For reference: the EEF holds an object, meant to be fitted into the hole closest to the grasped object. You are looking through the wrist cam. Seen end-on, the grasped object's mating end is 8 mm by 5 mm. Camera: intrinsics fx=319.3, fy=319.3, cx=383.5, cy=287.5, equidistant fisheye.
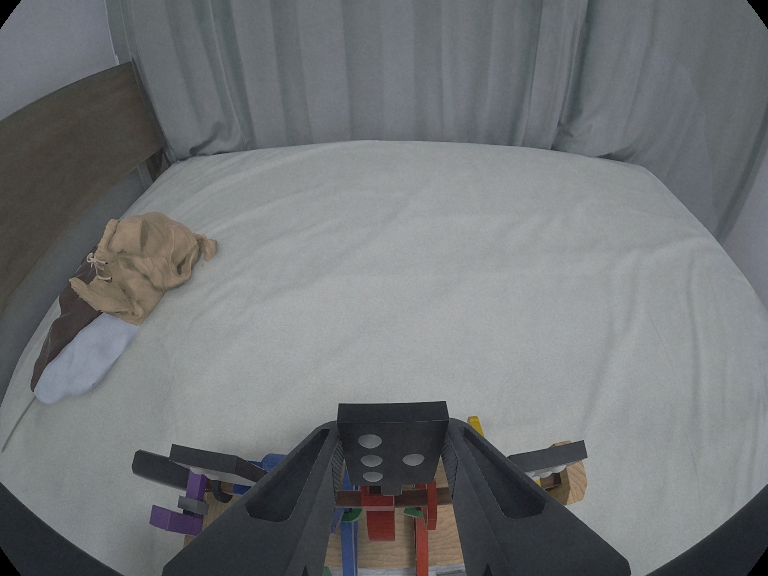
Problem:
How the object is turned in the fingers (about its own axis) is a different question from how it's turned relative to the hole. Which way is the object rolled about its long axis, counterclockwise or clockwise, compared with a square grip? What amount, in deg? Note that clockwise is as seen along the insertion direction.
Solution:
1 degree counterclockwise
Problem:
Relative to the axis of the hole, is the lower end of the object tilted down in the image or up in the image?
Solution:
down
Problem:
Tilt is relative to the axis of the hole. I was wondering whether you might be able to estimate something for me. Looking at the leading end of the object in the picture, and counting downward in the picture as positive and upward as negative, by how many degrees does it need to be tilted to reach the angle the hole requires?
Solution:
-14°
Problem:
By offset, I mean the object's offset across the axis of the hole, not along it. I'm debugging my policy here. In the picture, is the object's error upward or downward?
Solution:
Downward
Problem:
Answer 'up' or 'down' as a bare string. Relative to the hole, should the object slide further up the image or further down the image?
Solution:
up
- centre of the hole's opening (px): (377, 487)
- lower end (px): (391, 492)
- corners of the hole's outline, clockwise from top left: (365, 479), (388, 479), (388, 494), (365, 494)
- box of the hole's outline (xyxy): [365, 479, 388, 494]
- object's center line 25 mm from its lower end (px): (391, 465)
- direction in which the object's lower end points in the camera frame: [0.01, 0.86, 0.51]
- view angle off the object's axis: 22 degrees
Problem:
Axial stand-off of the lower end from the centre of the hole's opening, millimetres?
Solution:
Unclear when looking along the axis: probably 9 to 25 mm. A look from the side would help.
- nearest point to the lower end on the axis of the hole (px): (375, 483)
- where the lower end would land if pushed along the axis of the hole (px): (391, 495)
